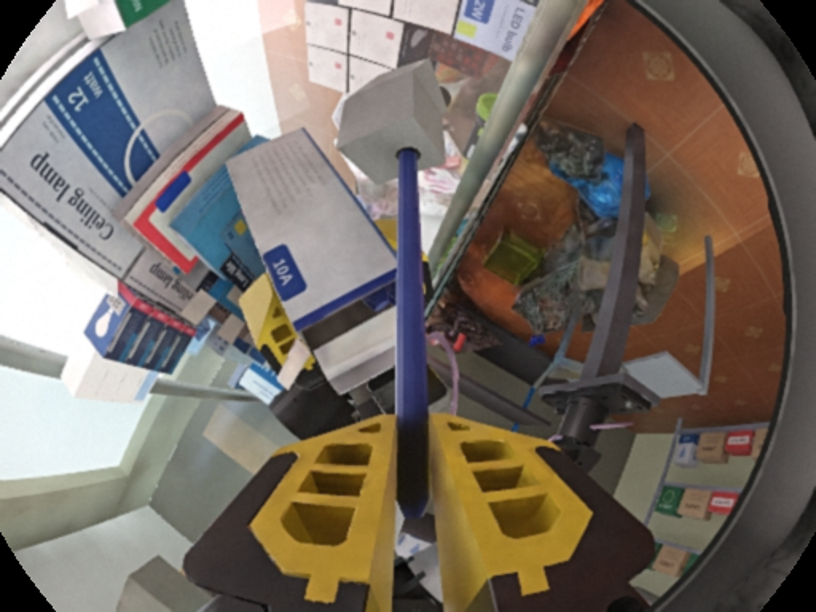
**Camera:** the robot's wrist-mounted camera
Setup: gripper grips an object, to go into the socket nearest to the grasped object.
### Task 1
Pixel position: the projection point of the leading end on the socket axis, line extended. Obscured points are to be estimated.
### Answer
[408, 156]
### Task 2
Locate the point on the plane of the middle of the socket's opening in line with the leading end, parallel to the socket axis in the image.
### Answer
[407, 154]
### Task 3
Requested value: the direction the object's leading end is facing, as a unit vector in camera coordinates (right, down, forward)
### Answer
[-0.01, -0.94, 0.35]
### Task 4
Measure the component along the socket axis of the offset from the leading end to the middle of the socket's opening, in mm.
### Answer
0.8
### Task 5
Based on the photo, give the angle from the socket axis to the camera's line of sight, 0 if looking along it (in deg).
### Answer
48
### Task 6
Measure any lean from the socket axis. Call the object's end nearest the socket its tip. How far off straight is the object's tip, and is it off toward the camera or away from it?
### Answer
6°, away from the camera
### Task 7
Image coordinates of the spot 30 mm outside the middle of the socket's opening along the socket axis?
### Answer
[407, 211]
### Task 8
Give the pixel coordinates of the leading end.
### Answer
[407, 156]
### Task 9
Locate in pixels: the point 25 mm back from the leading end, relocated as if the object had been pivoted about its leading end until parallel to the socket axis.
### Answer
[407, 202]
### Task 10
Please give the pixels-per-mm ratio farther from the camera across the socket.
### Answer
1.5
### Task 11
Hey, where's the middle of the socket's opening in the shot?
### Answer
[408, 155]
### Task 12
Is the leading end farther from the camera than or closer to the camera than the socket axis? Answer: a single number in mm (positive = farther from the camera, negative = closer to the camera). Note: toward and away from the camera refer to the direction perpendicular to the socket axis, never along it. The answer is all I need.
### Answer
-0.3
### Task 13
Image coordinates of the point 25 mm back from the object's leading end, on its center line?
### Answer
[408, 198]
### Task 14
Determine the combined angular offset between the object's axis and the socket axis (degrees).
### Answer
6
